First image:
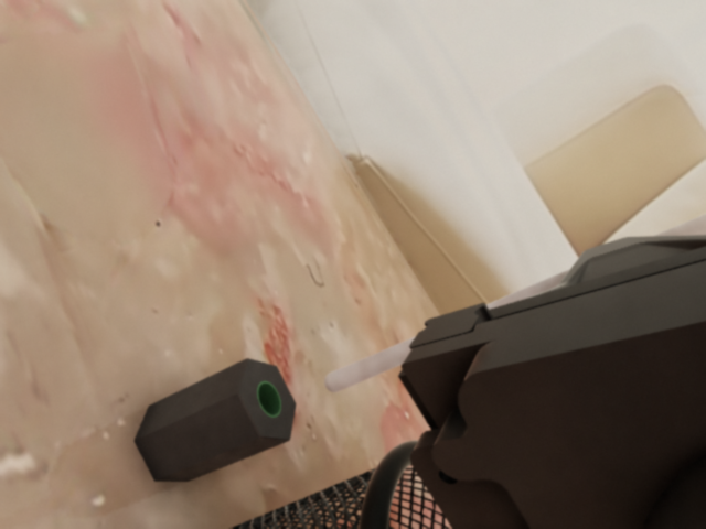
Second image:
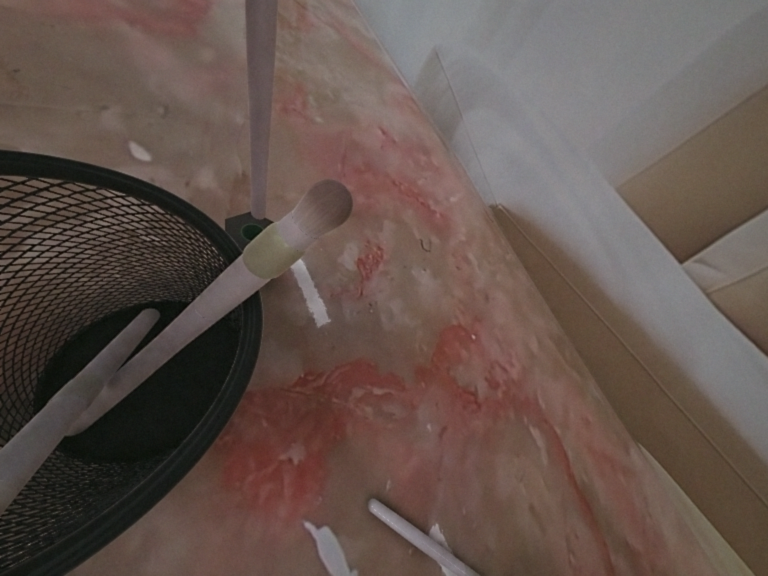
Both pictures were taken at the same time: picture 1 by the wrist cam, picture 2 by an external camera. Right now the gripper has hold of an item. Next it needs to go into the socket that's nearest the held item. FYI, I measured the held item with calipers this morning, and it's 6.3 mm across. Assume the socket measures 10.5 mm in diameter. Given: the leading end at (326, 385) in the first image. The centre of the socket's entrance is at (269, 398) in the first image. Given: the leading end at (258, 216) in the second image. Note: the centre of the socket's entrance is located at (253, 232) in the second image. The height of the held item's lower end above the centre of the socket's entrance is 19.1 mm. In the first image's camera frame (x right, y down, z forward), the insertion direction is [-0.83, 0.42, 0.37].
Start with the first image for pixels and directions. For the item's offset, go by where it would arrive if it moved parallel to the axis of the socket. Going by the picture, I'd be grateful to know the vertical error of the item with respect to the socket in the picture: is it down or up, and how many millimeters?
Down, 3 mm

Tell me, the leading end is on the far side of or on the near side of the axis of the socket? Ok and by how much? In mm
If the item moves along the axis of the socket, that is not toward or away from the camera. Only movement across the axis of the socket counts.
Far side, 3 mm

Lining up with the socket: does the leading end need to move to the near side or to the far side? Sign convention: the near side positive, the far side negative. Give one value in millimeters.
3

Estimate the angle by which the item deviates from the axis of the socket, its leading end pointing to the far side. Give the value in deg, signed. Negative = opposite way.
0

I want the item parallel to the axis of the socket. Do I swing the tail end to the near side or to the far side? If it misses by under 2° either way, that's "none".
none
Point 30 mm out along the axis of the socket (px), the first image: (347, 364)
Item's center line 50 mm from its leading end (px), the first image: (473, 323)
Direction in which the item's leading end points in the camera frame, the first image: [-0.83, 0.42, 0.38]
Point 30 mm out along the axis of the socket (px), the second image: (253, 193)
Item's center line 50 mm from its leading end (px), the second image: (260, 111)
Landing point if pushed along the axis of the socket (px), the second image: (258, 238)
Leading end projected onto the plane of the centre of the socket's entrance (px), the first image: (277, 406)
